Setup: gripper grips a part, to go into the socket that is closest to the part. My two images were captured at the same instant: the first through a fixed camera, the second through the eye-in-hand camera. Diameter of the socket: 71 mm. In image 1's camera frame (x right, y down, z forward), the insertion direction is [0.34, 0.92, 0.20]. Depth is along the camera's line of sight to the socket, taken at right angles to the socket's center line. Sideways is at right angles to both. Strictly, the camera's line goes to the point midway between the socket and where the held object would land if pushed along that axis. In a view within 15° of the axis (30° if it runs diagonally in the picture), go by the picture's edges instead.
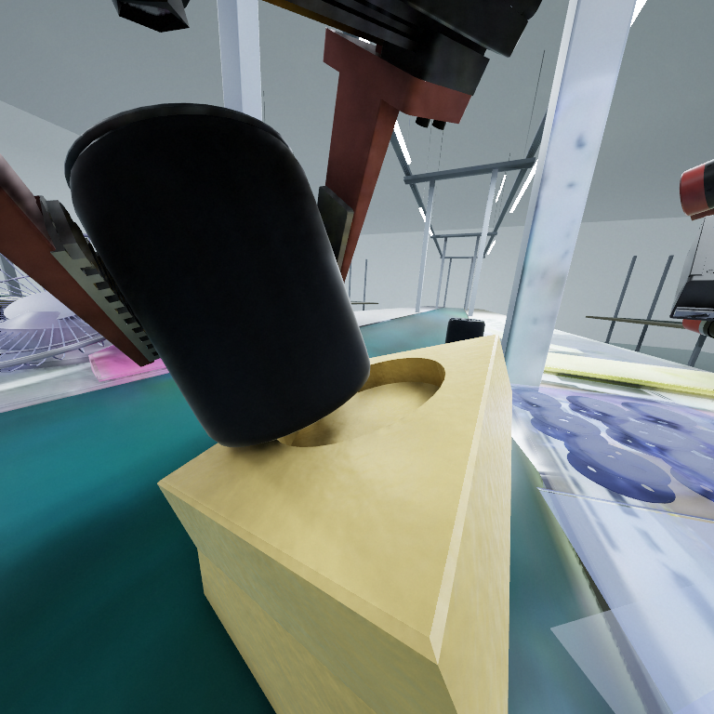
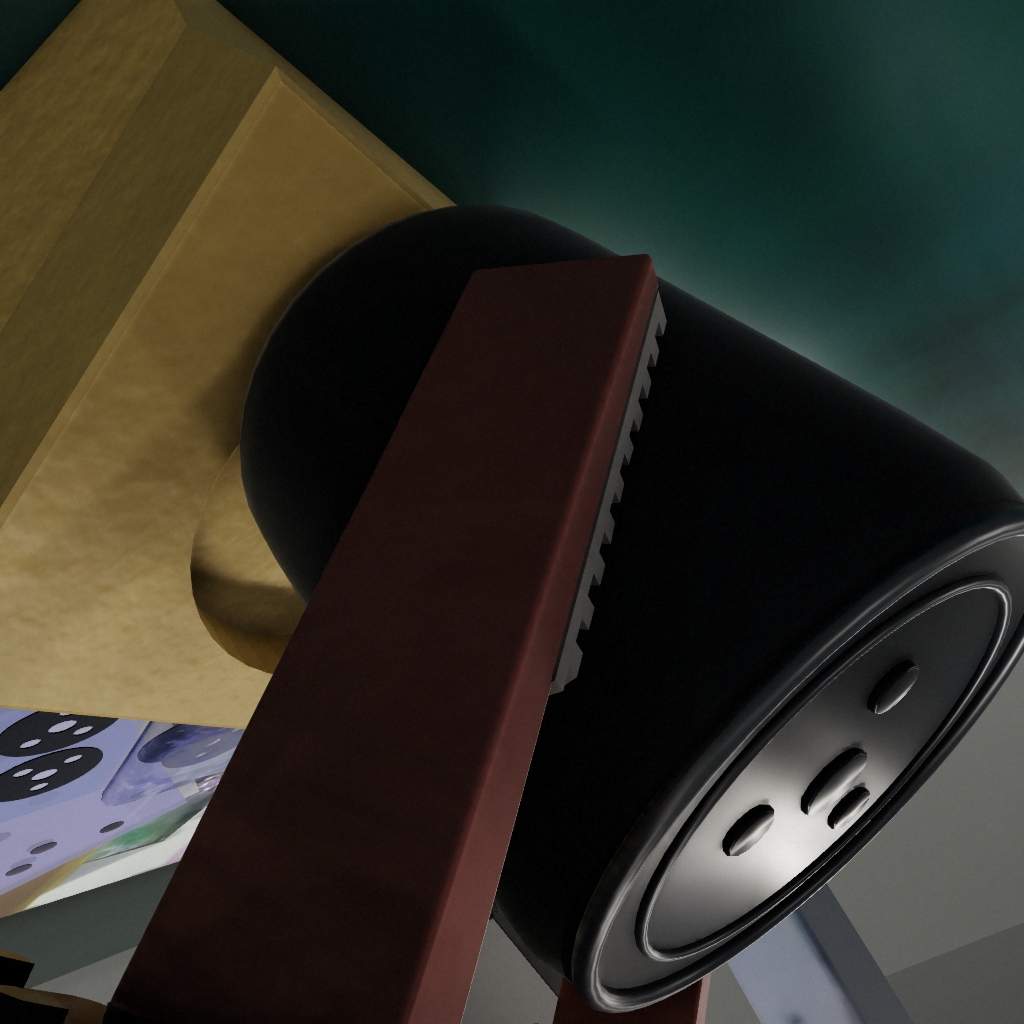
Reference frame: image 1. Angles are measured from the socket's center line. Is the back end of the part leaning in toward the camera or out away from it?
toward

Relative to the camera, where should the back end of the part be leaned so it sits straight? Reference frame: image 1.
Away from the camera

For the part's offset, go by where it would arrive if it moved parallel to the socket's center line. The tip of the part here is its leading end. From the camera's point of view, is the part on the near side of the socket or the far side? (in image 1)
The far side.

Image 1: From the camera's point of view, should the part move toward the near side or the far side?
Toward the near side.

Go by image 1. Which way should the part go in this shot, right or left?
It should go right.

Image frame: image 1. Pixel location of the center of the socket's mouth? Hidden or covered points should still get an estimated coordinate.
(357, 390)

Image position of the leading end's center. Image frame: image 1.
(298, 396)

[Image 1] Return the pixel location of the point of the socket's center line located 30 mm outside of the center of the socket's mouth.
(331, 322)

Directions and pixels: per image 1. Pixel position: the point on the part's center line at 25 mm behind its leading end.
(274, 343)

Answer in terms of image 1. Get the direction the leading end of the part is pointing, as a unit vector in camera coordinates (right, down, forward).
[0.33, 0.91, 0.26]

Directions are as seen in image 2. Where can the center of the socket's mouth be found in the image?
(384, 524)

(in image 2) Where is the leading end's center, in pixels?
(436, 407)

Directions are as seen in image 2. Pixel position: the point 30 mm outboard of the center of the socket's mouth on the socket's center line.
(478, 622)

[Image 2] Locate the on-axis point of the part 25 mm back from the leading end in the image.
(519, 485)

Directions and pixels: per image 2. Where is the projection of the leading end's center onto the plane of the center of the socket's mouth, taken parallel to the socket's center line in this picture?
(421, 395)

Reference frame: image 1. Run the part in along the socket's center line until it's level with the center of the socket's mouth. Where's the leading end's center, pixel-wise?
(302, 405)

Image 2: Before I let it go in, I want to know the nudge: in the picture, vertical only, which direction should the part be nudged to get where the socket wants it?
Down
